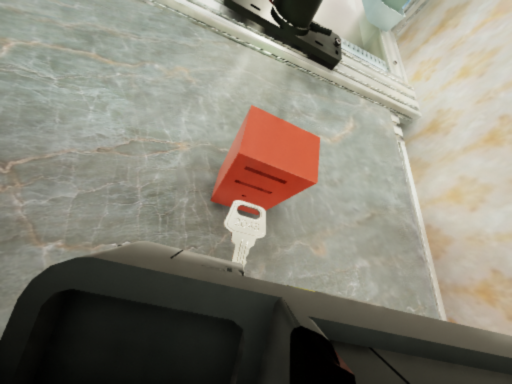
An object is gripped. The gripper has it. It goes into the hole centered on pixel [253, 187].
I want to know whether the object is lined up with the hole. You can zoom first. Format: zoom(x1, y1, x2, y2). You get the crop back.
zoom(180, 150, 330, 300)
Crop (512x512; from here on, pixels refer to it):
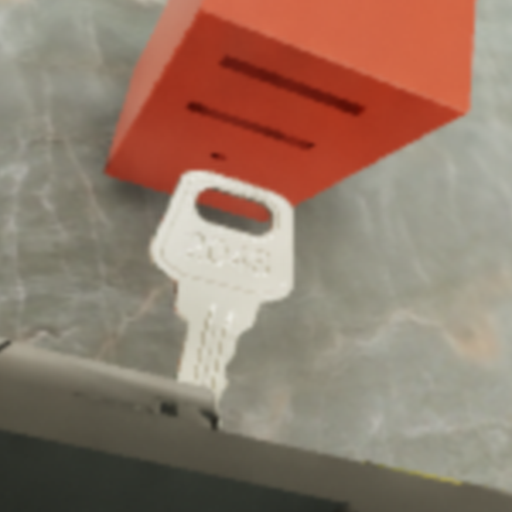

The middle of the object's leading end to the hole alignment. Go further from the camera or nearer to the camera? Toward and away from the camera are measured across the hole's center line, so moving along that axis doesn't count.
Further

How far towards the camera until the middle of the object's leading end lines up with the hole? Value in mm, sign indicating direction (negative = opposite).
-13.4

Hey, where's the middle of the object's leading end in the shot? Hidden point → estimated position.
(240, 183)

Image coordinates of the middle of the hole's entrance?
(251, 126)

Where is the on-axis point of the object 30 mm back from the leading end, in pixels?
(203, 360)

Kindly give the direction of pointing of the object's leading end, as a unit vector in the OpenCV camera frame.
[0.18, -0.90, 0.40]

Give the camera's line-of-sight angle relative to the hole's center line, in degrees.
65.2°

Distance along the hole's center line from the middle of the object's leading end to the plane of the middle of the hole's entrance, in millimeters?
17.2 mm

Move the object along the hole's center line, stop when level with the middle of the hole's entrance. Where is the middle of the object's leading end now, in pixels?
(258, 97)

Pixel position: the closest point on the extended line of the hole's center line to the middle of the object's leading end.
(234, 205)
